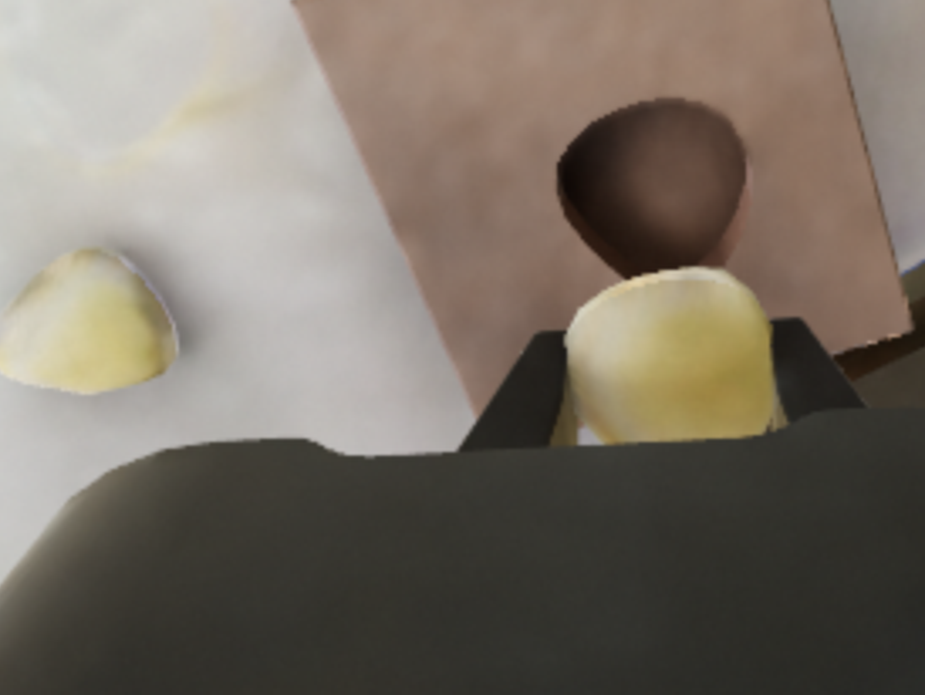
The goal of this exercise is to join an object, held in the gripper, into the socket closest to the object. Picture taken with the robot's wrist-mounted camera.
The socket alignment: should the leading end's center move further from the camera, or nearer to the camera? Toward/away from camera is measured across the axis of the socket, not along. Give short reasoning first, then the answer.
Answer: Leading end at [679, 354], socket at [661, 200]
Gap along the axis ≈ 32.7 mm
Pushed straight in, it lands at [661, 234]
Its miss has a component of 33.5 px further from the camera
Scale that way ≈ 6.51 px/mm
Offset = 33.5 / 6.51 = 5.1 mm
=> nearer

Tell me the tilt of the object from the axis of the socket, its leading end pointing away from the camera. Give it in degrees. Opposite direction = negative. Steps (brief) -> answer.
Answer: If it were straight, the object would be seen about 31° from end-on
It's seen about 35° from end-on
Its back end leans 35 - 31 = 4° further from the camera, so its leading end points nearer to the camera
=> -4
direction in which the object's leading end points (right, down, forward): [-0.01, -0.52, 0.85]
